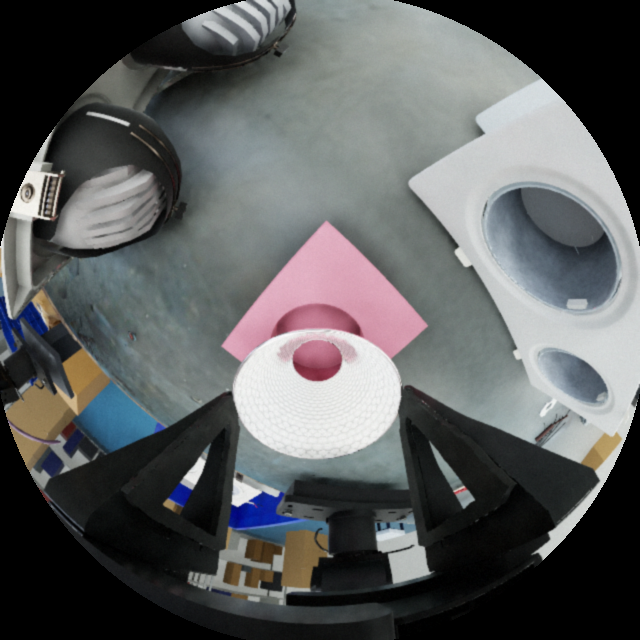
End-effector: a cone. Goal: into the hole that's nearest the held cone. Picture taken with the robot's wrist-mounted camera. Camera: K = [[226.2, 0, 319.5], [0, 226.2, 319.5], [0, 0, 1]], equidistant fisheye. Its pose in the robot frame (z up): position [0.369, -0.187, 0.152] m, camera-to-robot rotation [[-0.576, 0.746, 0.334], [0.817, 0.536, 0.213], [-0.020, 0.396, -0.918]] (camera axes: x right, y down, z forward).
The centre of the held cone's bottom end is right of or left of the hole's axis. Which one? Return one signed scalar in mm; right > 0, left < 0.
0

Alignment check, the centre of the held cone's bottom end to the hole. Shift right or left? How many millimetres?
0 mm

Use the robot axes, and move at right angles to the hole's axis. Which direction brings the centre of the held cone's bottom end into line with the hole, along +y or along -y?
-y

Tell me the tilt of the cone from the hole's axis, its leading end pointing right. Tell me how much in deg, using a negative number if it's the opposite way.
-1.6

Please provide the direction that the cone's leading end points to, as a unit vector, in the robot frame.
[0.07, 0.01, -1.00]

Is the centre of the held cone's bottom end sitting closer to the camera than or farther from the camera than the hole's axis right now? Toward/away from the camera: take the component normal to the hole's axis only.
Farther

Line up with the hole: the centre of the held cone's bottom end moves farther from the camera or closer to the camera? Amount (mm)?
Closer, 7 mm

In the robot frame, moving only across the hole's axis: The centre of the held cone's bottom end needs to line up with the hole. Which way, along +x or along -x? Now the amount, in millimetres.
-x, 5 mm

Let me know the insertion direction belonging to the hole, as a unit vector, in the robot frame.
[0.00, 0.00, -1.00]

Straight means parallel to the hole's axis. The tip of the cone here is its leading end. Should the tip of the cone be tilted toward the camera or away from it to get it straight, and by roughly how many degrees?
Toward the camera, 3.6°

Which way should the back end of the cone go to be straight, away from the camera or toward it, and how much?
Away from the camera, 3.6 degrees.

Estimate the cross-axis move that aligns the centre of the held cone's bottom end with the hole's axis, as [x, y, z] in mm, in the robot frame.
[-5.4, -3.9, 0.0]

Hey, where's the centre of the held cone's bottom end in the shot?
(317, 361)

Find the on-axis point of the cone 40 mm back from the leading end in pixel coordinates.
(317, 408)

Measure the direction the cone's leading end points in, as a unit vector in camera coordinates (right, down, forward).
[-0.01, -0.34, 0.94]

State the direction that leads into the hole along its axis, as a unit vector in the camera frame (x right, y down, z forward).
[0.02, -0.40, 0.92]

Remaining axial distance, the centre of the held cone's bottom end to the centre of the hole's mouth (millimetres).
3 mm

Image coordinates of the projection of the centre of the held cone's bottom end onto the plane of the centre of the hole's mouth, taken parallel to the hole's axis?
(317, 358)

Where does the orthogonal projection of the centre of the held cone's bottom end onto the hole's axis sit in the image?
(317, 351)

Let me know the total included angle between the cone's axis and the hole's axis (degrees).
4.0°
